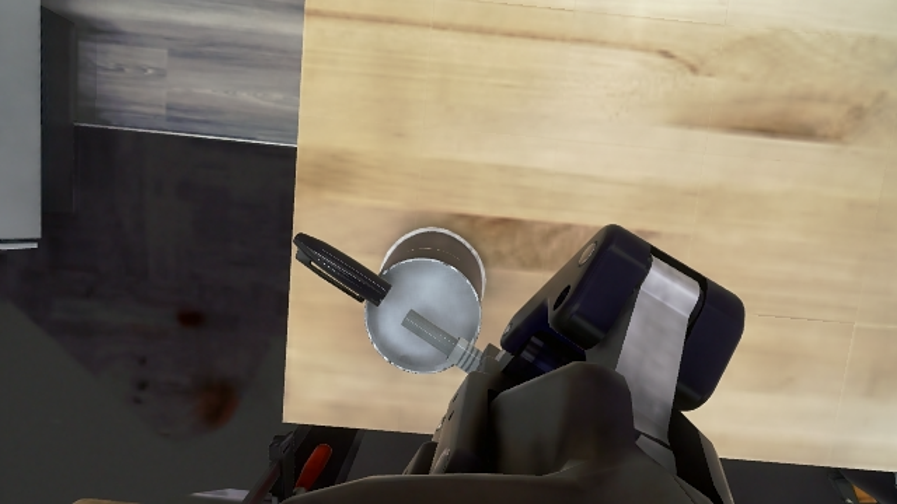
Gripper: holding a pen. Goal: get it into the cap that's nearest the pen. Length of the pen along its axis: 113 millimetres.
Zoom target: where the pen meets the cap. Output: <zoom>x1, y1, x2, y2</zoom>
<zoom>330, 260, 480, 410</zoom>
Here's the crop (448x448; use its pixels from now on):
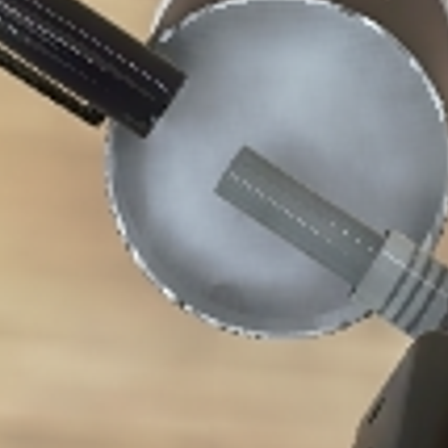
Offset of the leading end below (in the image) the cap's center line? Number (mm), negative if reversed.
2.5
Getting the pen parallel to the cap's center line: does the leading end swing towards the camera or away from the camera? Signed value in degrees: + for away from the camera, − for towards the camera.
-9
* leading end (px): (229, 168)
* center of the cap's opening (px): (166, 107)
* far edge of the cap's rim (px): (167, 107)
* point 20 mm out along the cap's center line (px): (267, 174)
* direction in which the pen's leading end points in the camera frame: [-0.84, -0.54, 0.09]
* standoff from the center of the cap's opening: 13.8 mm
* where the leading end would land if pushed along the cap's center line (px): (157, 119)
